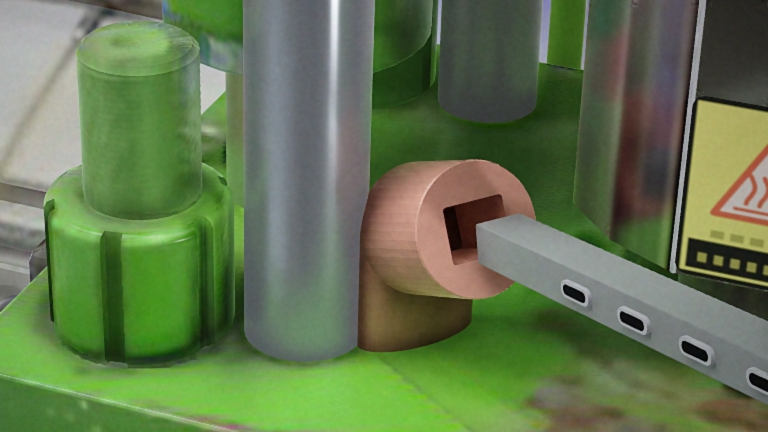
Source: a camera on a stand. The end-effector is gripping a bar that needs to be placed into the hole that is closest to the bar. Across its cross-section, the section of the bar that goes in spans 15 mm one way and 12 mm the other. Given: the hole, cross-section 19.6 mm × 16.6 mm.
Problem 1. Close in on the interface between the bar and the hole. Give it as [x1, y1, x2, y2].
[380, 150, 610, 380]
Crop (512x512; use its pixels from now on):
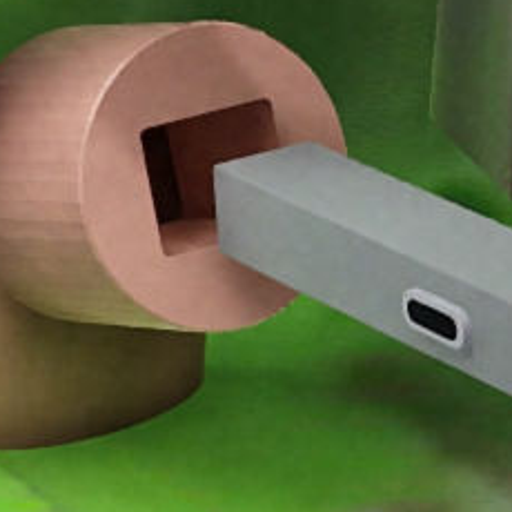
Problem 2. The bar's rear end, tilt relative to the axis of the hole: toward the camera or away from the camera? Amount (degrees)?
away, 2°
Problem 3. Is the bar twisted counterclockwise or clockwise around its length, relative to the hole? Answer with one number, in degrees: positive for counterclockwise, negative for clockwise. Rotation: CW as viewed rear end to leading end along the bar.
0
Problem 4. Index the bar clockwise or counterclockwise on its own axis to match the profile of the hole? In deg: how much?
0°
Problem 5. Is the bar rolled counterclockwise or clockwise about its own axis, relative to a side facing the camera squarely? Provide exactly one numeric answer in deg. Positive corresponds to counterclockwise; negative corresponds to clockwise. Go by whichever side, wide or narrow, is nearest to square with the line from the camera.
34
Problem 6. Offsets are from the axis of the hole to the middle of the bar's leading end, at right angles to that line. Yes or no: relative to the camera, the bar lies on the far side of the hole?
Yes
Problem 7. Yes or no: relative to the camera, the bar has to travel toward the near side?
Yes
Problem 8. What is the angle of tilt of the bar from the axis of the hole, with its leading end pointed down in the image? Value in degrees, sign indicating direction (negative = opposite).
-13
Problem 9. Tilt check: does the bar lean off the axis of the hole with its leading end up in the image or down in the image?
up
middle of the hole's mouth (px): (217, 177)
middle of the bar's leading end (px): (264, 196)
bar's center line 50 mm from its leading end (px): (484, 298)
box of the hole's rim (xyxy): [138, 96, 294, 258]
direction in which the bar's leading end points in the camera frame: [-0.47, -0.23, 0.85]
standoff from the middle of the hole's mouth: 2.2 mm
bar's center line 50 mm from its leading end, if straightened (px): (480, 203)
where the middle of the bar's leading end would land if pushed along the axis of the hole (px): (255, 195)
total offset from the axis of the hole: 6.1 mm
